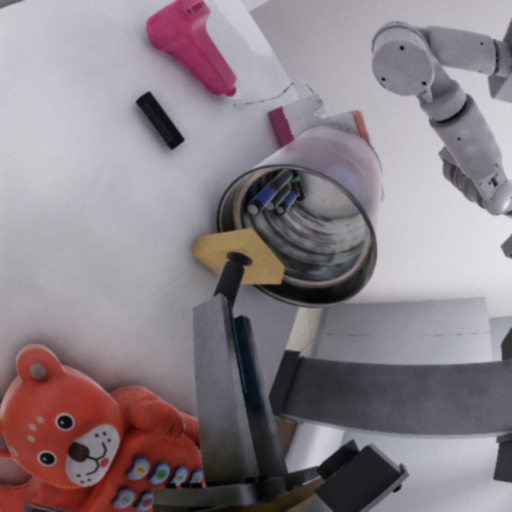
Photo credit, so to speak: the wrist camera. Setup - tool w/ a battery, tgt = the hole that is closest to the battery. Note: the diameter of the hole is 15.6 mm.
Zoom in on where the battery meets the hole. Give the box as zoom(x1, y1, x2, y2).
zoom(190, 210, 290, 310)
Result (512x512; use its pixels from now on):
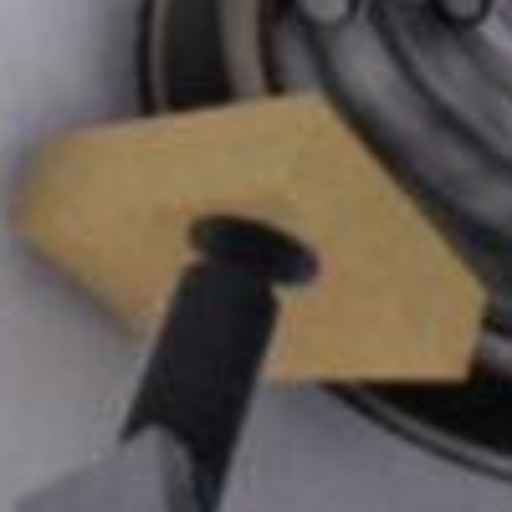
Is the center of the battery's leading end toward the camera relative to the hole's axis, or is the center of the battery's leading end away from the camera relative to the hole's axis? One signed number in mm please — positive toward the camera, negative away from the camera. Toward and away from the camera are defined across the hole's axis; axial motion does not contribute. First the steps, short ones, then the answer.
Leading end at (230, 284), hole at (253, 252)
Gap along the axis ≈ 9.1 mm
Pushed straight in, it lands at (250, 224)
Its miss has a component of 25.5 px toward the camera
Scale that way ≈ 3.37 px/mm
Offset = 25.5 / 3.37 = 7.6 mm
Answer: 7.6
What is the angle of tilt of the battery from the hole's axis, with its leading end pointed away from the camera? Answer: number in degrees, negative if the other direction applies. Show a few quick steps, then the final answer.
Leading end at (230, 284)
20 mm back along its center line: (184, 417)
If it were straight, that would be at (181, 426)
The difference has a component of 7.4 px toward the camera
At about 2.55 px/mm, that's 7.4 / 2.55 = 2.9 mm
Its tail end leans asin(2.9 / 20) = 8° that way, so its leading end points away from the camera
Answer: 8
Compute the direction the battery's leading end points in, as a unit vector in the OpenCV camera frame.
[0.23, -0.77, 0.59]
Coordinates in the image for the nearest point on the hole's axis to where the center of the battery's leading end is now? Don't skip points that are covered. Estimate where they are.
(233, 310)
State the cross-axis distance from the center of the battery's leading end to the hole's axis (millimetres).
7.7
